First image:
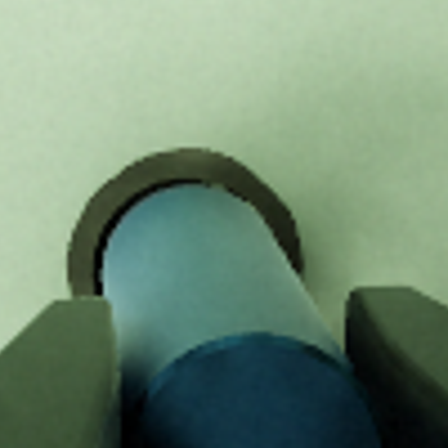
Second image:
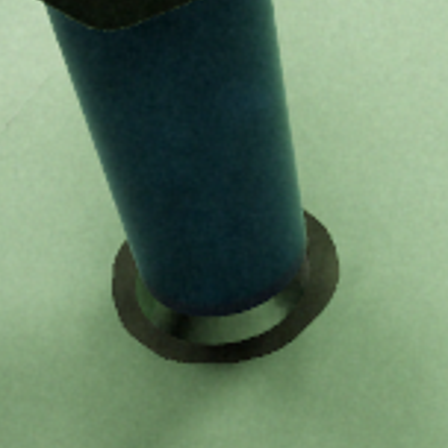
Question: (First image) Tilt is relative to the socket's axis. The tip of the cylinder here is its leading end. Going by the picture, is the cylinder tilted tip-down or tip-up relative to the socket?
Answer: tip-up
